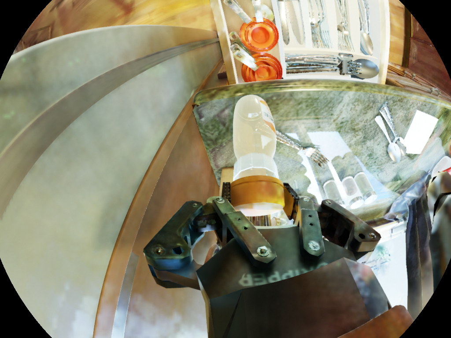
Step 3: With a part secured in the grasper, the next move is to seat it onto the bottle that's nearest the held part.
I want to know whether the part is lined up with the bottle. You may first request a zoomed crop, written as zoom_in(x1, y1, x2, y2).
zoom_in(180, 150, 280, 250)
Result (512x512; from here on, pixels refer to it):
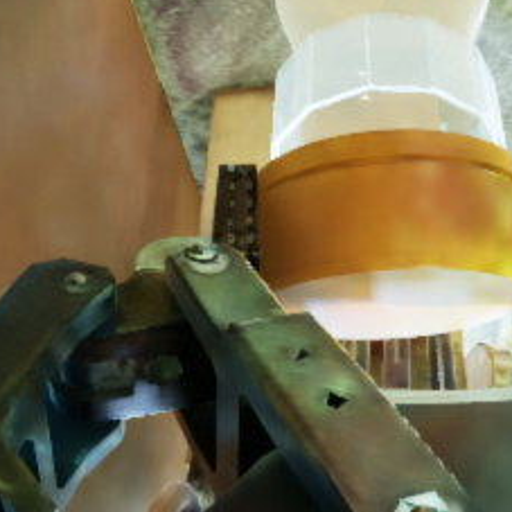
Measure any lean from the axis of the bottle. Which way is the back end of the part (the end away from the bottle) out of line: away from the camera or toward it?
Away from the camera
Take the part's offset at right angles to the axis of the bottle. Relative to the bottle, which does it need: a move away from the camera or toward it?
away
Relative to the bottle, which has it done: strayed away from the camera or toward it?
toward
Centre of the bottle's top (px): x=387, y=170
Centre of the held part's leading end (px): x=388, y=190
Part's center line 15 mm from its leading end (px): x=391, y=264
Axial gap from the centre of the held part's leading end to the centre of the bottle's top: 7.1 mm
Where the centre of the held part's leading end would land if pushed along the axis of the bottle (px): x=386, y=162
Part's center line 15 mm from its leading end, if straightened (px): x=391, y=254
